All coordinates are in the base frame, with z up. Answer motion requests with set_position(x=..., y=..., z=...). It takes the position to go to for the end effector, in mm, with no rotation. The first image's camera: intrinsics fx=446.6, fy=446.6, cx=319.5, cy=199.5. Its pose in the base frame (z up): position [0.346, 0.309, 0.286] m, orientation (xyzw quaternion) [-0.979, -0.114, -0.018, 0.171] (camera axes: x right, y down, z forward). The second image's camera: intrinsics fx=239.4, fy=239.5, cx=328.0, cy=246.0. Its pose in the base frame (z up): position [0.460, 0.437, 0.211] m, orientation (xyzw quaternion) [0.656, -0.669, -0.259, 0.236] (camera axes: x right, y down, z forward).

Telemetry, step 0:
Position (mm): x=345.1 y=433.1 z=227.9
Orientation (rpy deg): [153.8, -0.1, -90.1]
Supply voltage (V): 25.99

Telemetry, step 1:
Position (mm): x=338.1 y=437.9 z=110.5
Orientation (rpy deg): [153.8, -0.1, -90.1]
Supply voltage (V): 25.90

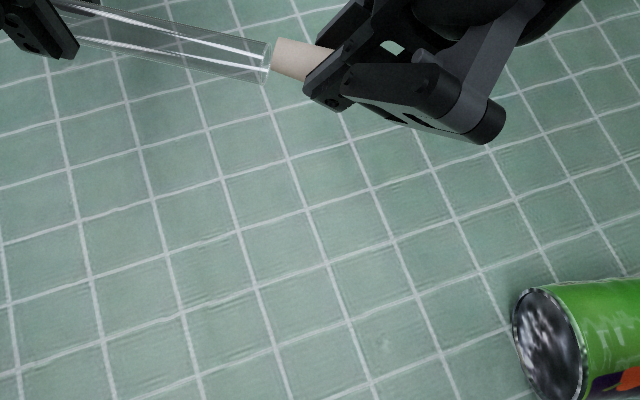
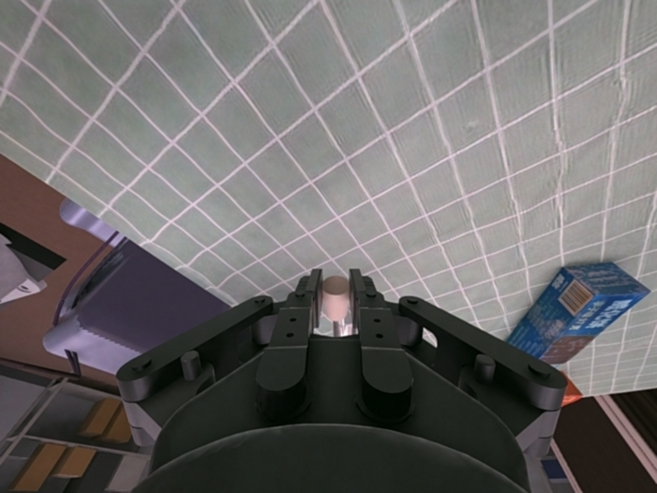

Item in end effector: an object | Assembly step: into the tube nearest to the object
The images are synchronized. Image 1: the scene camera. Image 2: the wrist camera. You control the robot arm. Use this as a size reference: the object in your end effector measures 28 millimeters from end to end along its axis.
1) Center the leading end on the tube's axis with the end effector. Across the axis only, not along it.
set_position(x=338.1, y=431.3, z=109.8)
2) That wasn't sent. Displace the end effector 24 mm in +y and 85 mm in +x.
set_position(x=423.1, y=461.9, z=110.5)
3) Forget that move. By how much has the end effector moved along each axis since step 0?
x=-7.0 y=4.8 z=-117.4
